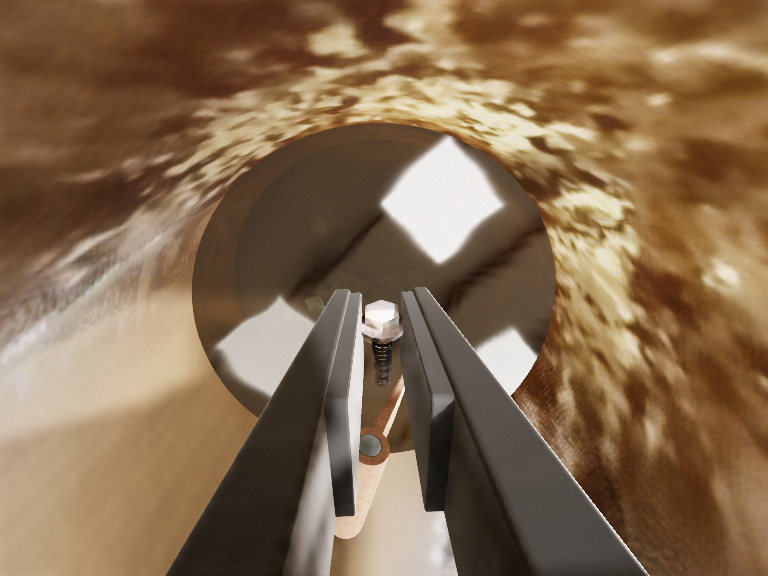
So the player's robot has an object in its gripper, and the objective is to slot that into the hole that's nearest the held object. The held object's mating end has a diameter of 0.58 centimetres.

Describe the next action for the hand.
Swing the object's rear end 11.4° right and 15.7° away from the camera, pivoting on its leading end. Move the object 2.6 mm right and 3.2 mm away from the camera. Then push it straight in.
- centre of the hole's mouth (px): [369, 444]
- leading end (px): [382, 380]
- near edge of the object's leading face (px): [380, 388]
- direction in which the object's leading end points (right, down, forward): [0.00, 0.84, 0.54]
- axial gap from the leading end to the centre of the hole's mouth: 30.5 mm
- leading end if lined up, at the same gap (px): [392, 377]
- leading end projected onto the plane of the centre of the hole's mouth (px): [360, 449]
